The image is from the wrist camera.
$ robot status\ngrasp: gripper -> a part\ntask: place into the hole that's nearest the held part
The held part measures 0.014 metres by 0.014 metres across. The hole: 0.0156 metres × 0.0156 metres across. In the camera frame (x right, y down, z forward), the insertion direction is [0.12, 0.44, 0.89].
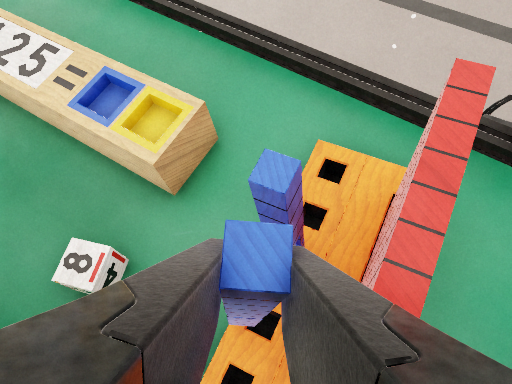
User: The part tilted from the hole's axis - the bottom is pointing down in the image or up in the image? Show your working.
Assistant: Bottom at [242, 311]
50 mm back along its center line: [245, 302]
If it were straight, that would be at [224, 291]
The difference has a component of 10.6 px down in the image
At about 2.44 px/mm, that's 10.6 / 2.44 = 4.3 mm
Its top leans asin(4.3 / 50) = 5° that way, so its bottom points up in the image
=> Up
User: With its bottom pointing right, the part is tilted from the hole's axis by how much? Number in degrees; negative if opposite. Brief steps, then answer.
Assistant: Bottom at [242, 311]
50 mm back along its center line: [245, 302]
If it were straight, that would be at [224, 291]
The difference has a component of 20.7 px right
At about 2.37 px/mm, that's 20.7 / 2.37 = 8.7 mm
Its top leans asin(8.7 / 50) = 10° that way, so its bottom points left
=> -10
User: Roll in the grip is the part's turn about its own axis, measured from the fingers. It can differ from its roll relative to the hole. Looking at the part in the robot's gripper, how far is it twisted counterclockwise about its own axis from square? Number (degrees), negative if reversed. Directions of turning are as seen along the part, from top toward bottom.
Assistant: 1
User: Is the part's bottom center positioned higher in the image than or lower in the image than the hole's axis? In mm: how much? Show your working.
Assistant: Bottom at [242, 311], hole at [263, 321]
Gap along the axis ≈ 21.8 mm
Pushed straight in, it lands at [248, 318]
Its miss has a component of 3.5 px up in the image
Scale that way ≈ 1.8 px/mm
Offset = 3.5 / 1.8 = 1.9 mm
=> Higher, 1.9 mm
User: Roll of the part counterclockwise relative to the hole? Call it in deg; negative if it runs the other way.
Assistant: 22
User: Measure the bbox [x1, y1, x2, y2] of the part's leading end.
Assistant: [228, 297, 256, 326]
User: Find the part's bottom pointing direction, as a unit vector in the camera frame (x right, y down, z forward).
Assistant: [-0.05, 0.37, 0.93]
